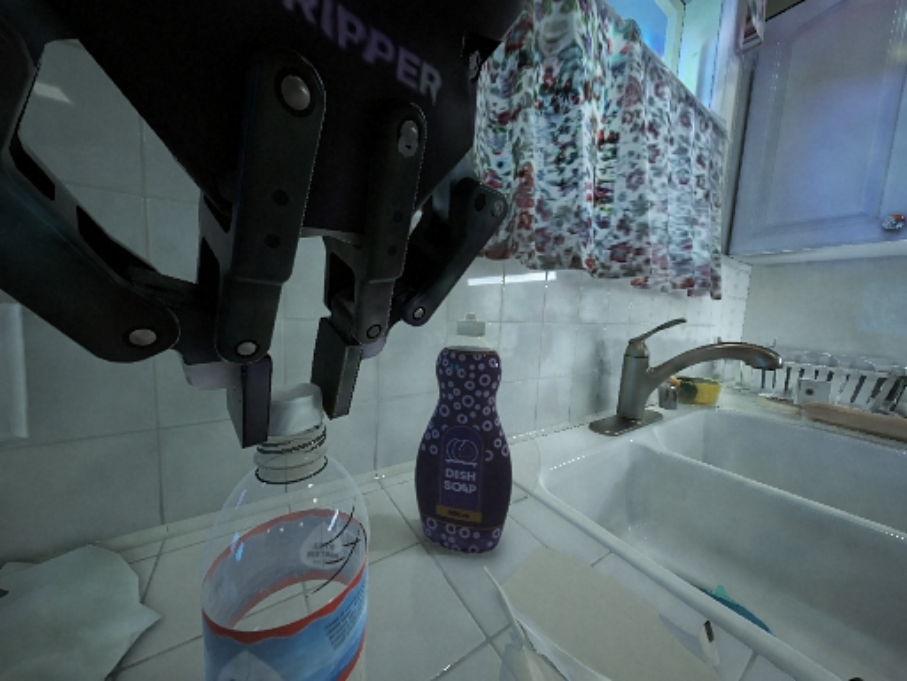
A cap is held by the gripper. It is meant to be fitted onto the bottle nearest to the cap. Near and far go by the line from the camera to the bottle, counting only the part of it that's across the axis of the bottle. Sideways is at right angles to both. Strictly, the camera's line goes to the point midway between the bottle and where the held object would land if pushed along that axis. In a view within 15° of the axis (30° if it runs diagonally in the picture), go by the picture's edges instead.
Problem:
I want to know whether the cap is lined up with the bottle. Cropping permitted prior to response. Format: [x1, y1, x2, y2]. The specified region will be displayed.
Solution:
[200, 310, 380, 490]
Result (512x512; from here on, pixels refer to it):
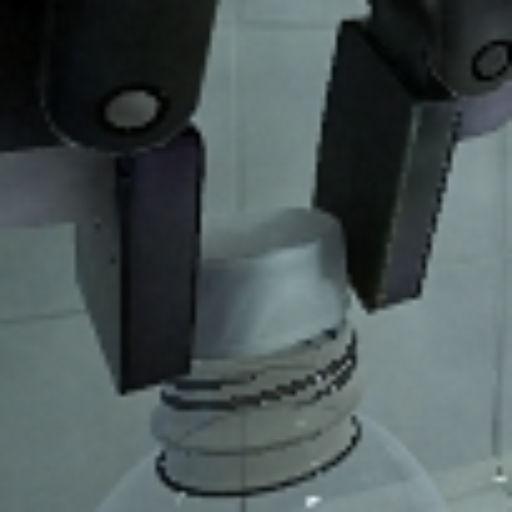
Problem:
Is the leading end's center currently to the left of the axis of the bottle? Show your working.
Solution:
Leading end at [251, 320], bottle at [262, 331]
Gap along the axis ≈ 3.0 mm
Pushed straight on, it lands at [251, 342]
Its miss has a component of 10.7 px to the left
Scale that way ≈ 8.01 px/mm
Offset = 10.7 / 8.01 = 1.3 mm
Answer: Yes
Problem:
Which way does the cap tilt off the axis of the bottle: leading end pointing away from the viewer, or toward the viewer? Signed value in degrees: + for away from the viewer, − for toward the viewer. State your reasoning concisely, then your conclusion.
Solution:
If it were straight, the cap would be seen about 70° from end-on
It's seen about 70° from end-on
Its top leans 70 - 70 = 0°
Answer: 0
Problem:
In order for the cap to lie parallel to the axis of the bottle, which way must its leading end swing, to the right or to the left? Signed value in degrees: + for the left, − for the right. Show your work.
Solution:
Leading end at [251, 320]
10 mm back along its center line: [244, 251]
If it were straight, that would be at [250, 250]
The difference has a component of 5.9 px to the left
At about 8.24 px/mm, that's 5.9 / 8.24 = 0.7 mm
Its top leans asin(0.7 / 10) = 4° that way, so its leading end points to the right
Answer: +4
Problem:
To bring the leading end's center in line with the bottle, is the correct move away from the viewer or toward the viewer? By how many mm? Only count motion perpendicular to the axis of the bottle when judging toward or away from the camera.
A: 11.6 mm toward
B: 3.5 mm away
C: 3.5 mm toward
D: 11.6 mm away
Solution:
B
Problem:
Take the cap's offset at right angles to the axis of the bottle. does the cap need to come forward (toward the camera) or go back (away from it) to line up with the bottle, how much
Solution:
back, 3.5 mm
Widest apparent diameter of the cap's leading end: 213 px
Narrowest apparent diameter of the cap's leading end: 66 px
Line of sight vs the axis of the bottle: 70 degrees
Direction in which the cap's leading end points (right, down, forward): [0.01, 0.99, 0.14]
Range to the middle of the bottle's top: 14.6 cm
